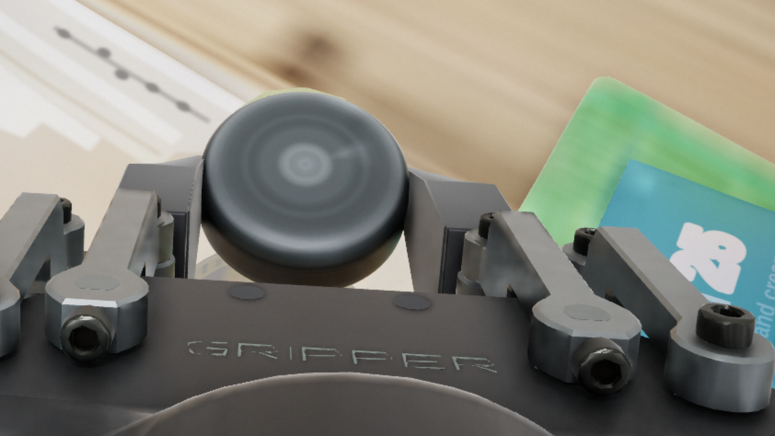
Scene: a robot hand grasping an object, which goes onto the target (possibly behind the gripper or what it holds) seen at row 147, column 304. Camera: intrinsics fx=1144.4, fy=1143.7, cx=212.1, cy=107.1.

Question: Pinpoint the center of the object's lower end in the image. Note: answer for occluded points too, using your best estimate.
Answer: [301, 204]
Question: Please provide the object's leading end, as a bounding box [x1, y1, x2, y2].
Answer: [197, 123, 405, 295]
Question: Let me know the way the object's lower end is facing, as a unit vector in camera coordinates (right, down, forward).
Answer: [0.00, 0.63, 0.78]
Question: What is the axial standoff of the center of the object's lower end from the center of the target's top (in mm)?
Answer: 8.9 mm
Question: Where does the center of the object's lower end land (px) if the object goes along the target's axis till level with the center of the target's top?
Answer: [295, 229]
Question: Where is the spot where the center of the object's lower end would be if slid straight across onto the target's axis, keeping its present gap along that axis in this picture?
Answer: [309, 121]
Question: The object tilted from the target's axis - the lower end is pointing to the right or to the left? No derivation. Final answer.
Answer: right
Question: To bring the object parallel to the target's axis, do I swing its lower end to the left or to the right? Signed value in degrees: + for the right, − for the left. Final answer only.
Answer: -3
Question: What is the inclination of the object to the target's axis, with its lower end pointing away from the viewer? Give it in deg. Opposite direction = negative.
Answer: 3
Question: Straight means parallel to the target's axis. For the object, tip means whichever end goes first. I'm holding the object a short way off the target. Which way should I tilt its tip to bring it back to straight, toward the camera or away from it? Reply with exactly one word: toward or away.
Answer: toward
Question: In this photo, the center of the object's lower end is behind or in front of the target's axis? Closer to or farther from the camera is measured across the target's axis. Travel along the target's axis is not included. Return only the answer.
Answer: in front
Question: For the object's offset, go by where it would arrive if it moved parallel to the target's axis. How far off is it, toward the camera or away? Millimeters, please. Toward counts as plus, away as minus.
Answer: +21.8 mm
